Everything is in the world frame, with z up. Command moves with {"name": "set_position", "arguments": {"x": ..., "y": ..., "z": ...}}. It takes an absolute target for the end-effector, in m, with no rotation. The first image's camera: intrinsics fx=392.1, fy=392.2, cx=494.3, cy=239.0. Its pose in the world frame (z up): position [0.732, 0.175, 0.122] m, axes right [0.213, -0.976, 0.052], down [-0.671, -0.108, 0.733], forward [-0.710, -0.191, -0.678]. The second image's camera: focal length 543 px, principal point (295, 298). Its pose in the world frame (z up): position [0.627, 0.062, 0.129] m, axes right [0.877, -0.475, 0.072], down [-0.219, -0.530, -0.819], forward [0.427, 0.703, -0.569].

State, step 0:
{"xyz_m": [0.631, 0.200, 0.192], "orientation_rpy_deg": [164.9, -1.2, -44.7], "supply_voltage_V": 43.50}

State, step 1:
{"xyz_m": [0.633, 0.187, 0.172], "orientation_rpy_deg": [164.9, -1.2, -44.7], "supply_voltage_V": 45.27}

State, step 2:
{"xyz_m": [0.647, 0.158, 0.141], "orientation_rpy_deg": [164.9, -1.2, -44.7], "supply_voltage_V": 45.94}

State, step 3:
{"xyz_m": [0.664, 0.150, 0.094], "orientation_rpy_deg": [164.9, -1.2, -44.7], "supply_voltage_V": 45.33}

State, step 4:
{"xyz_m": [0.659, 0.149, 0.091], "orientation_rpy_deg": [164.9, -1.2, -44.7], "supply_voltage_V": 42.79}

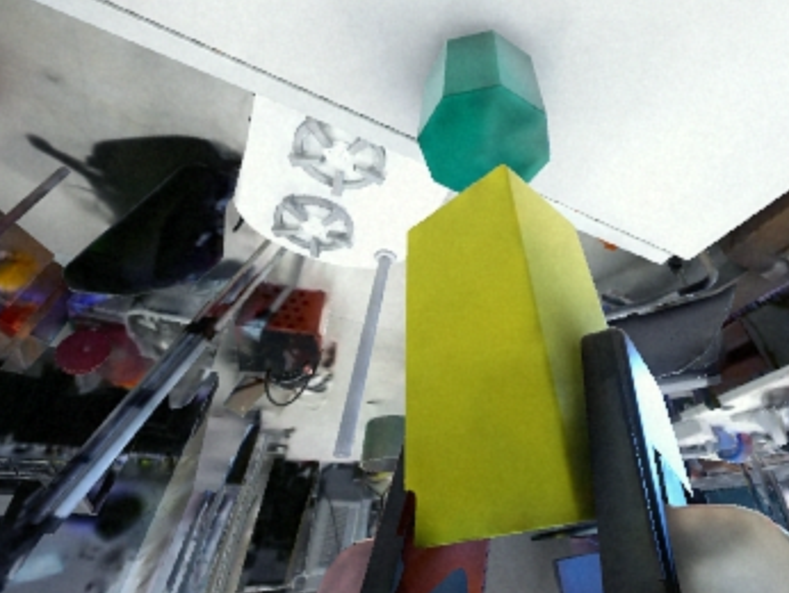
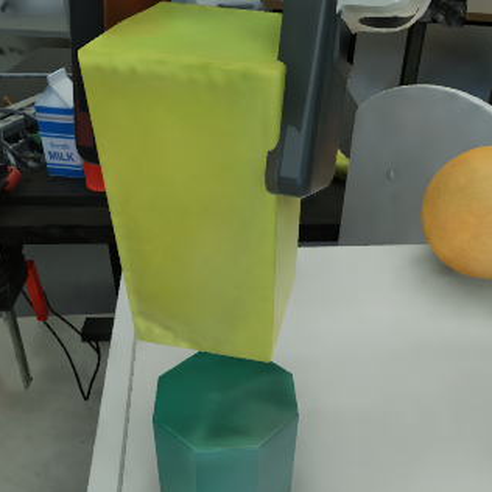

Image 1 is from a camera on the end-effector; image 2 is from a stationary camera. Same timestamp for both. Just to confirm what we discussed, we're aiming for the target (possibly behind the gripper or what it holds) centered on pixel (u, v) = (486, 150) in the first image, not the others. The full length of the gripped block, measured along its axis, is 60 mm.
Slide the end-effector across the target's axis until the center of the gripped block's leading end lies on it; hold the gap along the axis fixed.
{"name": "set_position", "arguments": {"x": 0.661, "y": 0.150, "z": 0.091}}

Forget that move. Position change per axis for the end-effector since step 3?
[-0.005, -0.001, -0.003]

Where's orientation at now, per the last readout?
[164.9, -1.2, -44.7]
